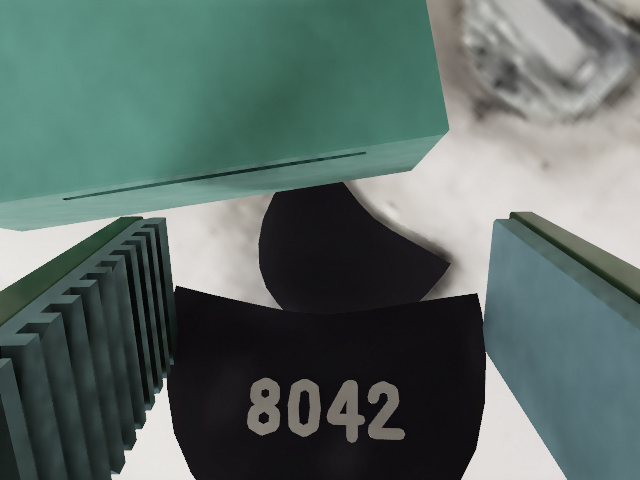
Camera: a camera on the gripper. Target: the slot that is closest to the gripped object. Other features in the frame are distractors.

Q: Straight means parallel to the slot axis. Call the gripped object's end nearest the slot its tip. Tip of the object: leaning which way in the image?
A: Right

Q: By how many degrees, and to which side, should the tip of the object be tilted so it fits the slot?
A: 12° to the left

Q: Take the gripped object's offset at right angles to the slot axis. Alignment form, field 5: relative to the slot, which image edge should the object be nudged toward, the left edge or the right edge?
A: Left edge

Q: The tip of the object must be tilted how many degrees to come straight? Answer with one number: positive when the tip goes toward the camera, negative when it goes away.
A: +14°

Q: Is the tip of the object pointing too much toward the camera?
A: No

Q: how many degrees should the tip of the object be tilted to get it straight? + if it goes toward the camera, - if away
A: +14°
